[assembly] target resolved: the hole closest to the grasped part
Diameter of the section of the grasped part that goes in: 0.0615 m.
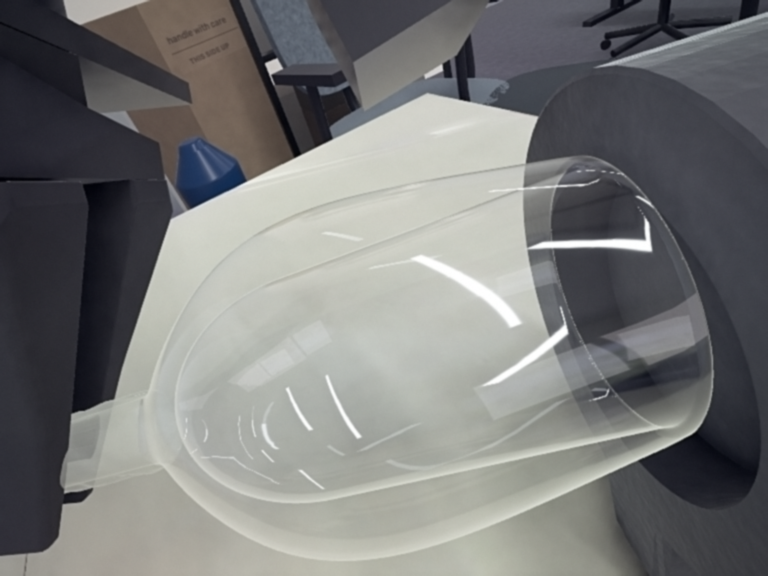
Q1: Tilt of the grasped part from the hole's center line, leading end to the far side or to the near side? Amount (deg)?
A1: Near side, 1°

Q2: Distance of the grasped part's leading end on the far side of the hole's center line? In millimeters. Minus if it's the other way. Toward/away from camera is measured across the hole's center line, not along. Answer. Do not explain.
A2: -4.6

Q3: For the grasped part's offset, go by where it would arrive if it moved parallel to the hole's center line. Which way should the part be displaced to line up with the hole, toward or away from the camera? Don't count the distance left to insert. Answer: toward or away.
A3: away

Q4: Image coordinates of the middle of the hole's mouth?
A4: [620, 334]

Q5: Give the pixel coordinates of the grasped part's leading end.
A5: [610, 294]

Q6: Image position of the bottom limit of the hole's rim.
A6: [687, 501]

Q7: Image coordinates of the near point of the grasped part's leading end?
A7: [691, 260]

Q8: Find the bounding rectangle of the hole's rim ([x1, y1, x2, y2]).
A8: [549, 176, 759, 508]

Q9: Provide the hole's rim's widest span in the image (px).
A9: 361 px

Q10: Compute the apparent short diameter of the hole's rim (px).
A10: 157 px

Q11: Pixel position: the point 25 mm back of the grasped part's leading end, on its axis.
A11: [490, 329]

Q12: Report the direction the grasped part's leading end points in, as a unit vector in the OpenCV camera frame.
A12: [0.96, -0.29, -0.06]

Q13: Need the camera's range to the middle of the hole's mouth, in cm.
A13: 10.3 cm

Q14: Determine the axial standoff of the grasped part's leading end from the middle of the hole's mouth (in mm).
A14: 0.9 mm

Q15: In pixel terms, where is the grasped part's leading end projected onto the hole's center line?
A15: [616, 335]

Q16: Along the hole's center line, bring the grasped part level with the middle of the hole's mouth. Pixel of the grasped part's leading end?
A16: [614, 293]
